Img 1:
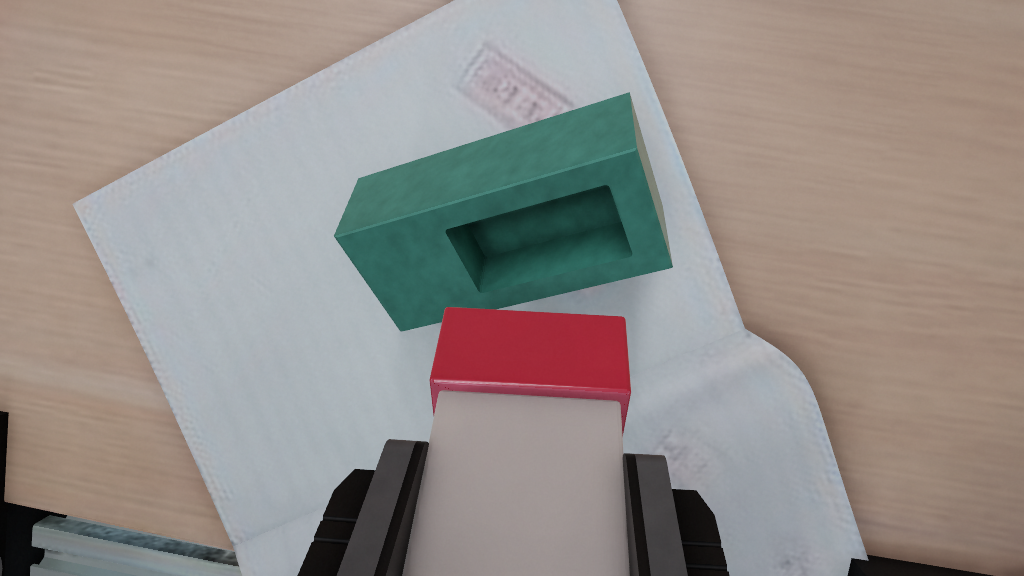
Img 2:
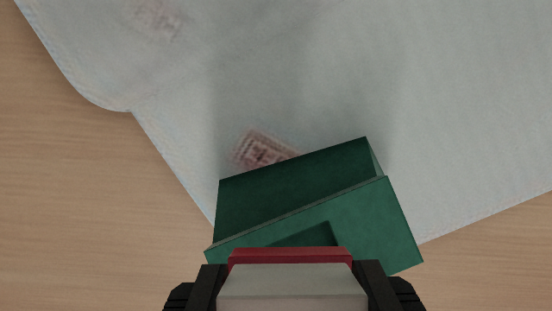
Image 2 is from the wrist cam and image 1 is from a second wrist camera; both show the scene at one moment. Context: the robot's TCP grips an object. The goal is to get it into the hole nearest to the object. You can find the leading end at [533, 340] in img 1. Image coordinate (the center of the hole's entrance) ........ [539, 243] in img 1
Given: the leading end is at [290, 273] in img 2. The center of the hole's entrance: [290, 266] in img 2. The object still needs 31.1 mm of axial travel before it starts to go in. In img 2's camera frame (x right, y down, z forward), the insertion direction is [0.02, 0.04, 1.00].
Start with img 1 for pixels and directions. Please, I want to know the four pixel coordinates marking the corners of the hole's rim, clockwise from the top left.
[444, 230], [608, 184], [633, 256], [479, 293]
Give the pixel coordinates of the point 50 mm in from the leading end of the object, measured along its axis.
[518, 562]
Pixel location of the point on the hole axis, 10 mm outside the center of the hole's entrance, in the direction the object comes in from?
[537, 269]
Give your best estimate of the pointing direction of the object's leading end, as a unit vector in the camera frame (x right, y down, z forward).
[0.07, -0.66, 0.75]
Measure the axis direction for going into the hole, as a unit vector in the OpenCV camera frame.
[0.07, -0.67, 0.74]
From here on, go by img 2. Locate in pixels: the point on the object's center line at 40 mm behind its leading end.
[291, 301]
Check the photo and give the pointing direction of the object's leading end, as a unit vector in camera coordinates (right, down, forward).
[0.02, 0.02, 1.00]
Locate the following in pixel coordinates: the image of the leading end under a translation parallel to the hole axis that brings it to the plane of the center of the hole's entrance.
[289, 260]
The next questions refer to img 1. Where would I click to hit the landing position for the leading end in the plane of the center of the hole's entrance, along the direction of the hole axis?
[539, 250]
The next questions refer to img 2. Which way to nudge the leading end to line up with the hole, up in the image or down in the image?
down
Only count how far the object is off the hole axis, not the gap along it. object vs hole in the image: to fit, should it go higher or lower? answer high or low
low
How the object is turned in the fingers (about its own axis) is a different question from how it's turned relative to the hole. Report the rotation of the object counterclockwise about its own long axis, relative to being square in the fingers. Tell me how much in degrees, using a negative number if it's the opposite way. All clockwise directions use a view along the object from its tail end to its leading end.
-1.0
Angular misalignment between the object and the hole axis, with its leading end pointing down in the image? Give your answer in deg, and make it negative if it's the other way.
-1.1
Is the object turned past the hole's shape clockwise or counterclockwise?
clockwise
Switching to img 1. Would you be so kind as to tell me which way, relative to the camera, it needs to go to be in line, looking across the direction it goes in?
Toward the camera
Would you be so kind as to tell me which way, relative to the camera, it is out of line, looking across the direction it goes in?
Away from the camera
